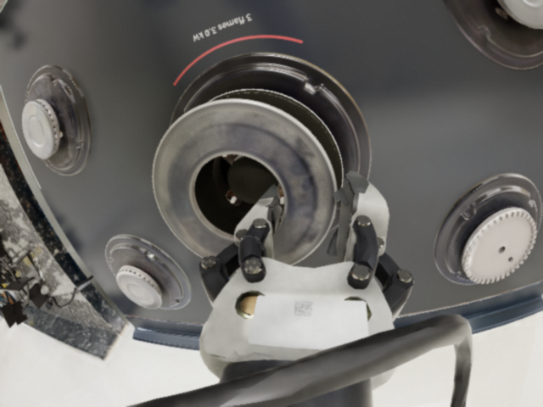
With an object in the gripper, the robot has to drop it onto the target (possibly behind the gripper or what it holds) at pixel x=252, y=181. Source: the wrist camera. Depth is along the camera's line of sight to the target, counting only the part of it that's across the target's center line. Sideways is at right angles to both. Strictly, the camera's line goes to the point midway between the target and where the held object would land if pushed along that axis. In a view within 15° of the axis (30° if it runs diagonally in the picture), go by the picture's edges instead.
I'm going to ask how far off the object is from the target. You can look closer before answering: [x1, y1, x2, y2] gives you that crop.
[140, 10, 430, 300]
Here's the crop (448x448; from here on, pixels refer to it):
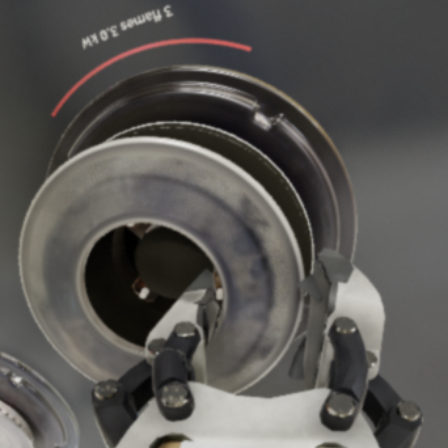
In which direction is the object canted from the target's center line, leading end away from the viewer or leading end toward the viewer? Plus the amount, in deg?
3° away
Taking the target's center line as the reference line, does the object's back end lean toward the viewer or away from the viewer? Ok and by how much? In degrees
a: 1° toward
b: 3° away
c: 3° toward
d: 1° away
c
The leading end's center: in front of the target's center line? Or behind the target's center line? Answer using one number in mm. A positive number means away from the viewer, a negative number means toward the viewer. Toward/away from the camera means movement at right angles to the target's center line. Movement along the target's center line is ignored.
6
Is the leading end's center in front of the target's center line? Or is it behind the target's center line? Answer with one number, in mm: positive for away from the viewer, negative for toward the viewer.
6
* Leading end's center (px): (151, 289)
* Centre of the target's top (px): (173, 264)
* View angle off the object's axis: 32°
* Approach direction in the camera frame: [0.18, -0.51, 0.84]
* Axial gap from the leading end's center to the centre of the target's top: 20 mm
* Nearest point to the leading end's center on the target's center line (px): (162, 284)
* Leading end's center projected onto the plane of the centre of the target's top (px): (163, 269)
